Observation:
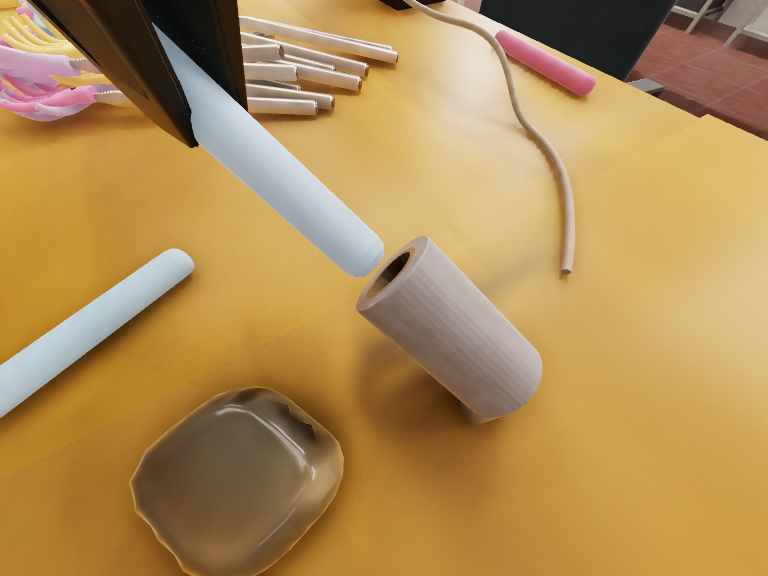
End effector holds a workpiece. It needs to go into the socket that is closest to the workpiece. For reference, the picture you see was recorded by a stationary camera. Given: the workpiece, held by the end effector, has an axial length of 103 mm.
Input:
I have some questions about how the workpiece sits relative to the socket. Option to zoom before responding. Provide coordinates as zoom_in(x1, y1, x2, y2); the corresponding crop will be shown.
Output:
zoom_in(190, 130, 400, 340)
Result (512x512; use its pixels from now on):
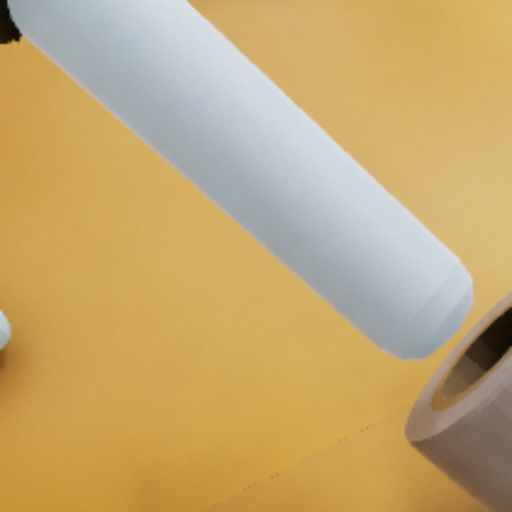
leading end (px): (452, 334)
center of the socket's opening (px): (487, 347)
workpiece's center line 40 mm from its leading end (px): (161, 69)
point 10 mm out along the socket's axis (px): (425, 288)
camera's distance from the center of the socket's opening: 8.1 cm
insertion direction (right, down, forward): [0.71, 0.65, 0.26]
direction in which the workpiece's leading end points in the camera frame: [0.73, 0.65, 0.22]
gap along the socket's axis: 4 mm
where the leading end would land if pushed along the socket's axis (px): (479, 360)
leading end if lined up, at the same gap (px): (461, 321)
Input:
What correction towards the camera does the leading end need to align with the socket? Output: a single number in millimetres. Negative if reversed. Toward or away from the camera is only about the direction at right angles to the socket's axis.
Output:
-2
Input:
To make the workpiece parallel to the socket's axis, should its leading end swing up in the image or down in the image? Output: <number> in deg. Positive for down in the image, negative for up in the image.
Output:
1
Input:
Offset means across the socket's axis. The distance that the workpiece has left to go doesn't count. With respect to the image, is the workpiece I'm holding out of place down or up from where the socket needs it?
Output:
down
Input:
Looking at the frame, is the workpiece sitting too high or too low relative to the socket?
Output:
Too low
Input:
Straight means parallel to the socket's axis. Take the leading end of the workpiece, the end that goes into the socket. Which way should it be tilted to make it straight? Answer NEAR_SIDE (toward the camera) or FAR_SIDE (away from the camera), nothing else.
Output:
FAR_SIDE
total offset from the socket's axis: 2 mm
